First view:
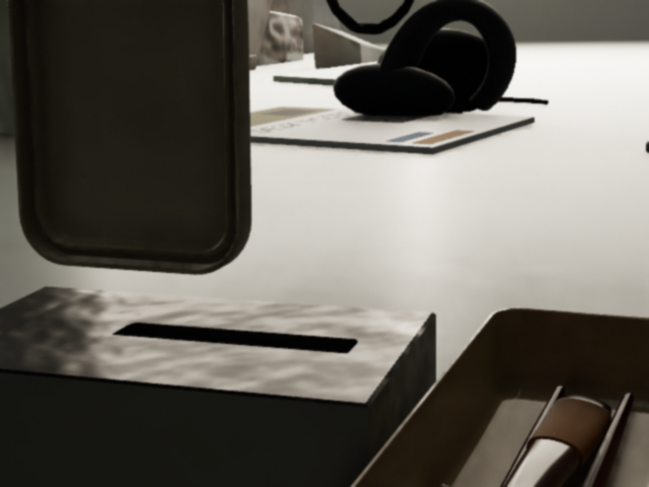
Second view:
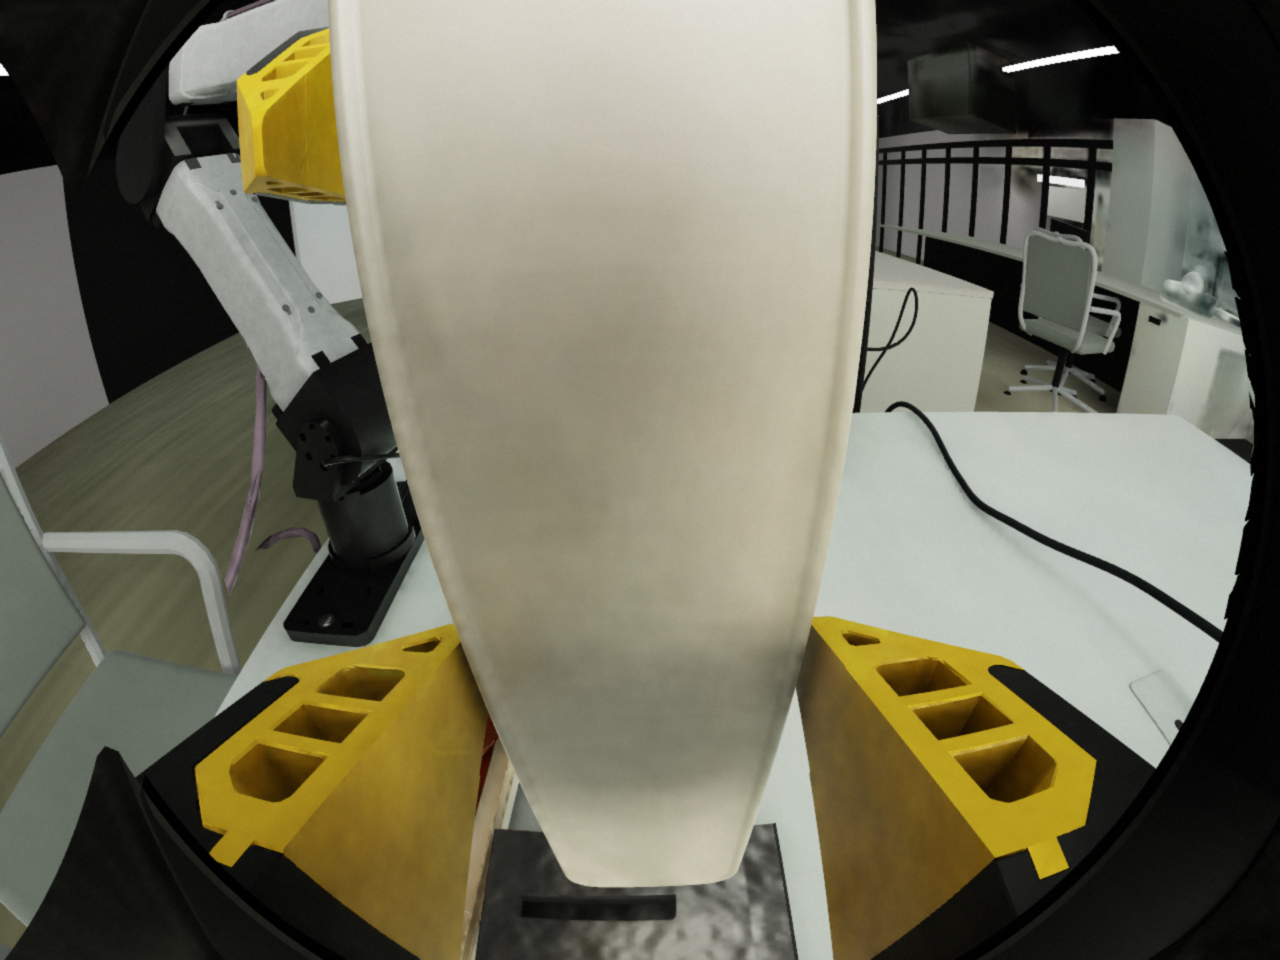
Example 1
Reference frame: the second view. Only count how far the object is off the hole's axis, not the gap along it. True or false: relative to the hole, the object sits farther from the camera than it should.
True
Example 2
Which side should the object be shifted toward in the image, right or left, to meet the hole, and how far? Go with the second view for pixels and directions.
Left, 21.1 mm
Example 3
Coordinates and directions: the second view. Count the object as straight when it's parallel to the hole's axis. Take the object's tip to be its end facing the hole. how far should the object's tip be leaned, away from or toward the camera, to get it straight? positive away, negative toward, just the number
-3°
